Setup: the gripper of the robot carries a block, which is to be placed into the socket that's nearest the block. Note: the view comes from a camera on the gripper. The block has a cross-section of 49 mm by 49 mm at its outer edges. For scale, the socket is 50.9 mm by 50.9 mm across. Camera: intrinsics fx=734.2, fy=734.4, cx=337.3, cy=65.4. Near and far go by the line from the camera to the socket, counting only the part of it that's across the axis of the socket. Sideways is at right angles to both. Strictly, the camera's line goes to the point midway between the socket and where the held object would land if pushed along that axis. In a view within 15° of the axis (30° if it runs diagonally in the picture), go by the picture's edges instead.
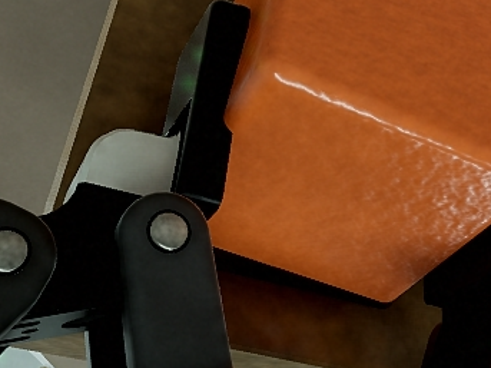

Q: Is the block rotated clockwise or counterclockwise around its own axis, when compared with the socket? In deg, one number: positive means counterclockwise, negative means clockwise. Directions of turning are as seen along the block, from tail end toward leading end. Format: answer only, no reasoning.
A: -5

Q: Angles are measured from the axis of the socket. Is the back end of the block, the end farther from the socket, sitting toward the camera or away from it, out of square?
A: Away from it

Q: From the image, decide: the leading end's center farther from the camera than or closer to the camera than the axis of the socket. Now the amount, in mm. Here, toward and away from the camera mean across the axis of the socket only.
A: Closer, 3 mm

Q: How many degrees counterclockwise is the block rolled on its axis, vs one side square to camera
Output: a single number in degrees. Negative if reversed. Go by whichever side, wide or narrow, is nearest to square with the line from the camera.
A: 25

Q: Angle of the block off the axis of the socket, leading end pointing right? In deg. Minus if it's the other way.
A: 3

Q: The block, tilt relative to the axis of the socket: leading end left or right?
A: Right

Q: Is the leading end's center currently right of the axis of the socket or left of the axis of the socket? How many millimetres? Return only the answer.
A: Left, 1 mm

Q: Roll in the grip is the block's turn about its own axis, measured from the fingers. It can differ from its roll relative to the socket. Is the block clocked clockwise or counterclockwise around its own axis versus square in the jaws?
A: Clockwise
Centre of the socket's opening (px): (292, 171)
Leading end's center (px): (292, 168)
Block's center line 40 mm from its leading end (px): (388, 51)
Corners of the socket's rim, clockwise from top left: (200, 43), (392, 110), (393, 312), (156, 255)
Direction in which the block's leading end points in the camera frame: [-0.46, 0.61, 0.65]
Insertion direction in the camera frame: [-0.47, 0.53, 0.71]
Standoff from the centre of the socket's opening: 4 mm
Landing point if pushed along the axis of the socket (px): (284, 177)
